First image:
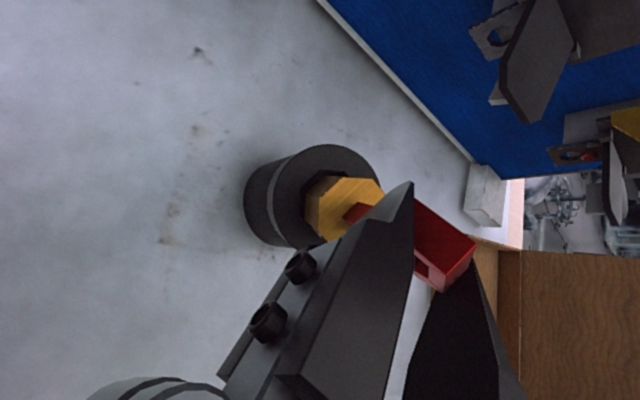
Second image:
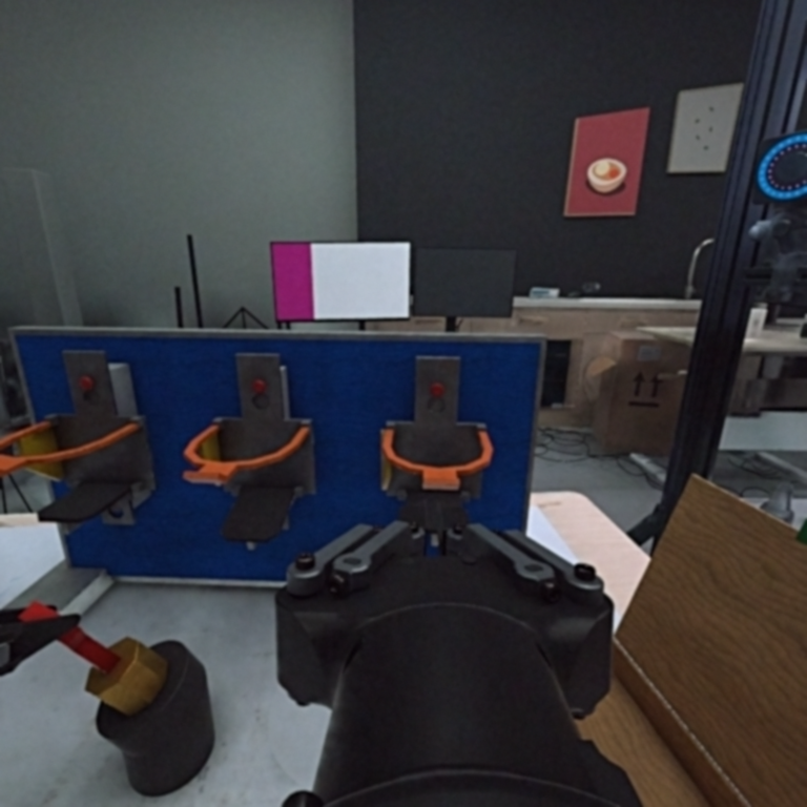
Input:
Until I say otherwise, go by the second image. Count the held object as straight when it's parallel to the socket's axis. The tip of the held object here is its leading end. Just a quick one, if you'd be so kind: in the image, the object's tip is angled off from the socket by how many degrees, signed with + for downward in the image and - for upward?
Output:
-5°

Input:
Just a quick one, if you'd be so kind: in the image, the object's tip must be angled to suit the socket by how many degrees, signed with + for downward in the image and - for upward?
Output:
+5°

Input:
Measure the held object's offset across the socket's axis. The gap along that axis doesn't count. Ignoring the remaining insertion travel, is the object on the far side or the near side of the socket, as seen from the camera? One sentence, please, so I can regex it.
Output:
It is on the near side.
